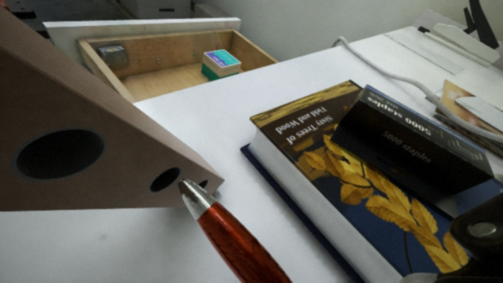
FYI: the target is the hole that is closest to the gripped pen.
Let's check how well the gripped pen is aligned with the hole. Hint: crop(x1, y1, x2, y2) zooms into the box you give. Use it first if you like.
crop(130, 120, 270, 260)
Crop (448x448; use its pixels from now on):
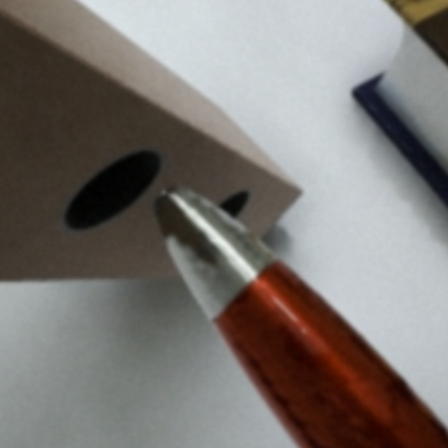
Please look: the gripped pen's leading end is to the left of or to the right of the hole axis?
right
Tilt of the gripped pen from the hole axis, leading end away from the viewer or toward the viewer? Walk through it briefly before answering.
If it were straight, the gripped pen would be seen about 68° from end-on
It's seen about 75° from end-on
Its rear end leans 75 - 68 = 7° away from the viewer, so its leading end points toward the viewer
Final answer: toward
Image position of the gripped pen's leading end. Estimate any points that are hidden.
(165, 194)
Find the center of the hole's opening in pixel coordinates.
(115, 190)
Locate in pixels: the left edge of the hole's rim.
(68, 227)
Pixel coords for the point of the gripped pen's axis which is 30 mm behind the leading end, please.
(335, 390)
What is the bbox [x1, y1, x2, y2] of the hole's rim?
[65, 151, 160, 229]
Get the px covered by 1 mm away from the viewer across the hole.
3.5
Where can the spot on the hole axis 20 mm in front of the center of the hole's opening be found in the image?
(222, 312)
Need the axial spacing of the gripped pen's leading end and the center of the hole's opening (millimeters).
5.0 mm
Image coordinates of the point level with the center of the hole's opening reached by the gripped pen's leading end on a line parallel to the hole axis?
(139, 166)
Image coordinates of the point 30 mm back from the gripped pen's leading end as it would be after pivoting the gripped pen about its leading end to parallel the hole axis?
(339, 388)
